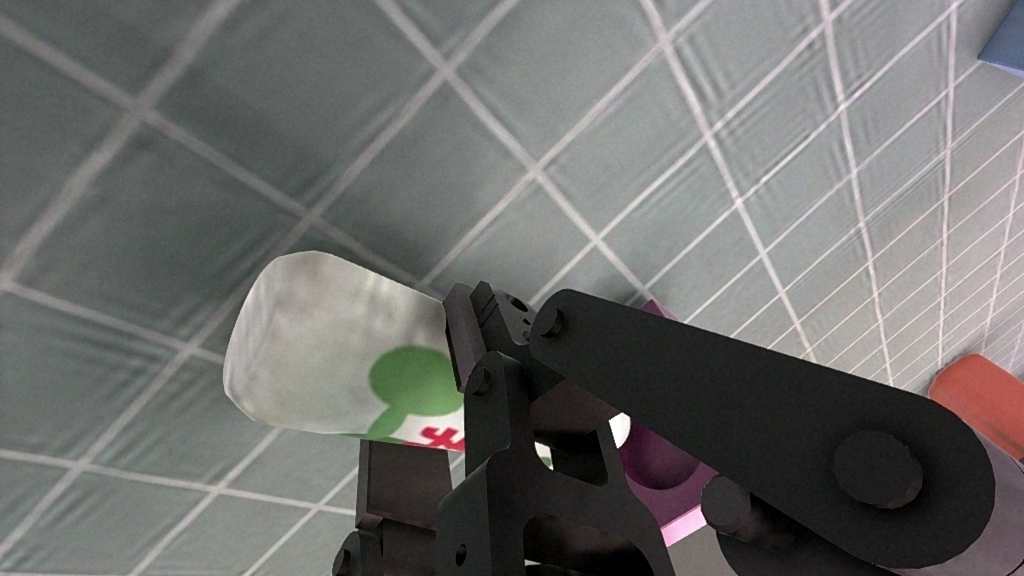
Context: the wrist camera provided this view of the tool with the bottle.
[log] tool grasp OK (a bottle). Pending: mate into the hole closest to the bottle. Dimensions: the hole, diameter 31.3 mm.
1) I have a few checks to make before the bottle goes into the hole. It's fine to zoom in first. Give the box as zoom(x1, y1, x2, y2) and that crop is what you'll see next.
zoom(330, 56, 850, 576)
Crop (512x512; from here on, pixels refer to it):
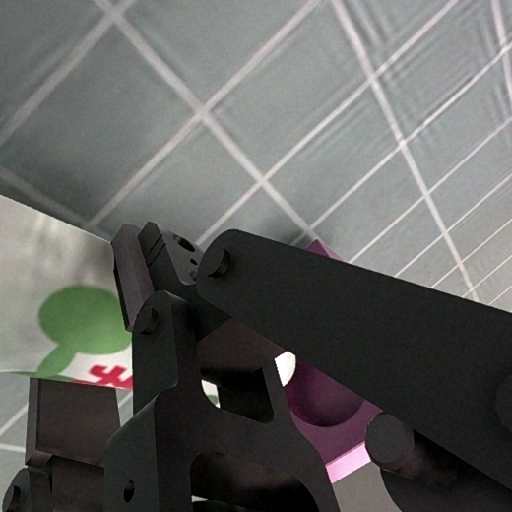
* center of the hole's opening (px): [321, 377]
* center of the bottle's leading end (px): [276, 363]
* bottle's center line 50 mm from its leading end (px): [166, 332]
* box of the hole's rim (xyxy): [280, 331, 368, 427]
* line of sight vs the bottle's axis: 39.5°
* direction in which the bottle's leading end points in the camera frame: [0.74, 0.33, 0.58]
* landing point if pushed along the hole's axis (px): [287, 367]
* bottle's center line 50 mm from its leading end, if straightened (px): [185, 328]
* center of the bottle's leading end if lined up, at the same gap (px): [311, 373]
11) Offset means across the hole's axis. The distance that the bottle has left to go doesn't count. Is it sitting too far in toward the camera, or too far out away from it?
Too far out away from it
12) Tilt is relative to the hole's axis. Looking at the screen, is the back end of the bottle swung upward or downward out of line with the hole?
downward
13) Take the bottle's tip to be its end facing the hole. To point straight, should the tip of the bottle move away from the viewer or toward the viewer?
away
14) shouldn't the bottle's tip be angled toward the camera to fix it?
no
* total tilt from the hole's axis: 8.8°
